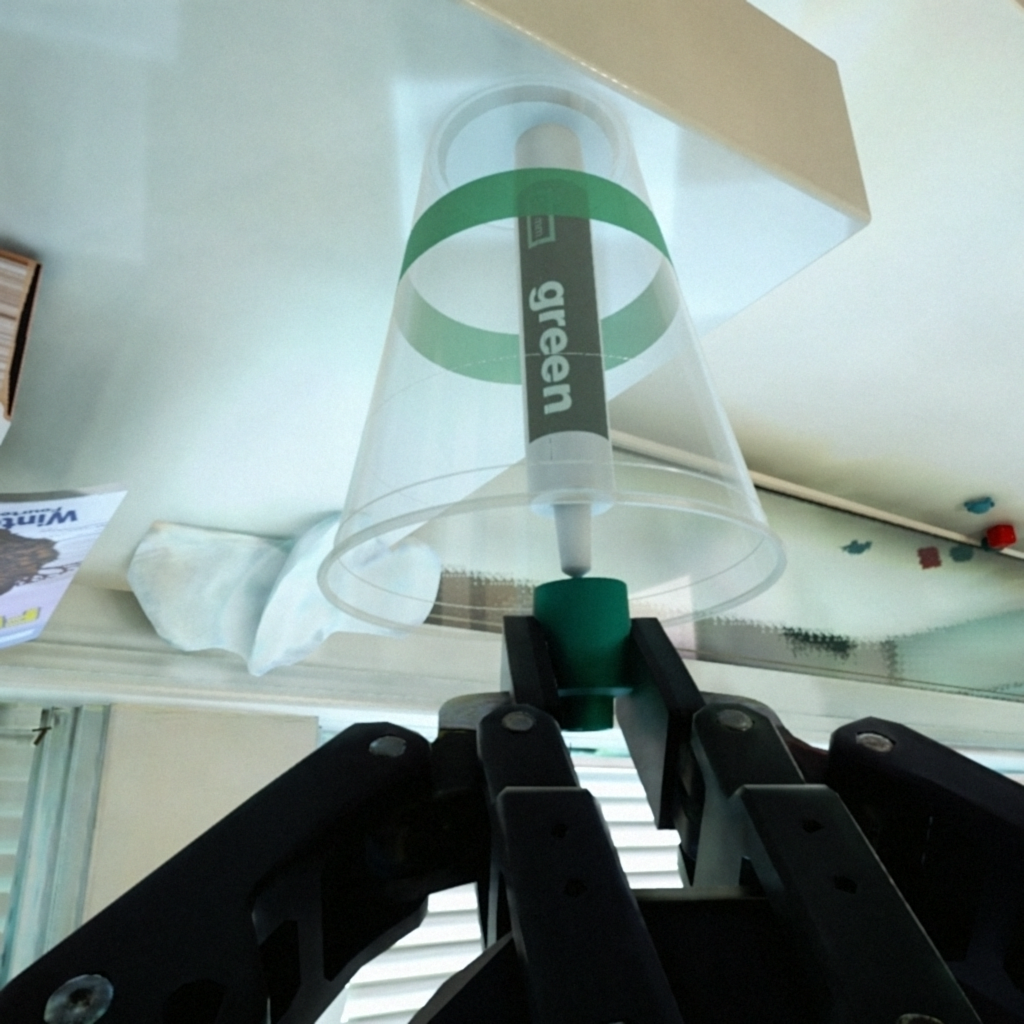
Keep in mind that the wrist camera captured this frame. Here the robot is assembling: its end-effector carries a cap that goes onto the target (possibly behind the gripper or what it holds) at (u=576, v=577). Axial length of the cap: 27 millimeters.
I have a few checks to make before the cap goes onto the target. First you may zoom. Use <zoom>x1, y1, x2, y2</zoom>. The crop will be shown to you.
<zoom>440, 520, 700, 780</zoom>
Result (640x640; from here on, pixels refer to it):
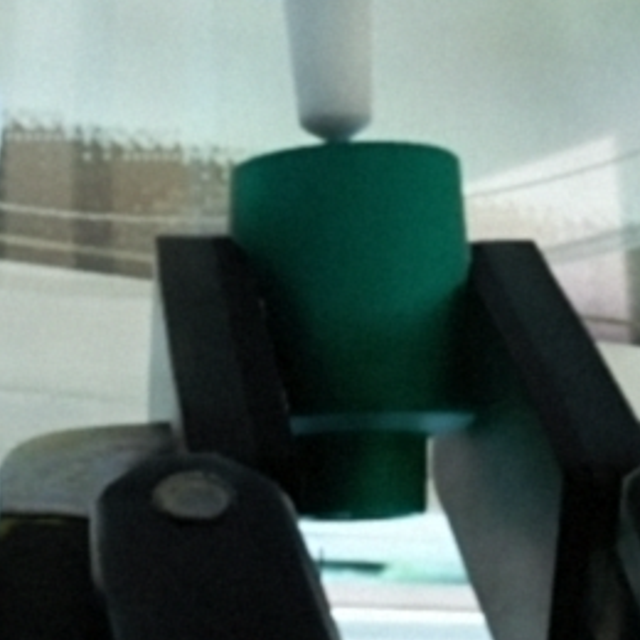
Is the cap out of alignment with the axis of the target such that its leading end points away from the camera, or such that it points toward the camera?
toward
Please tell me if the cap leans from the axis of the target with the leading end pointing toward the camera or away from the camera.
toward
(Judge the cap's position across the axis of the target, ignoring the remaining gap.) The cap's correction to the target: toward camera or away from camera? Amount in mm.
Away from camera, 2 mm.
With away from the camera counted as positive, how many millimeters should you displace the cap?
2 mm
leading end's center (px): [343, 161]
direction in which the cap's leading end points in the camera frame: [-0.01, -0.95, 0.31]
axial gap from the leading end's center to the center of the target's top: 2 mm
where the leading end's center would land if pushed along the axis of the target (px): [341, 134]
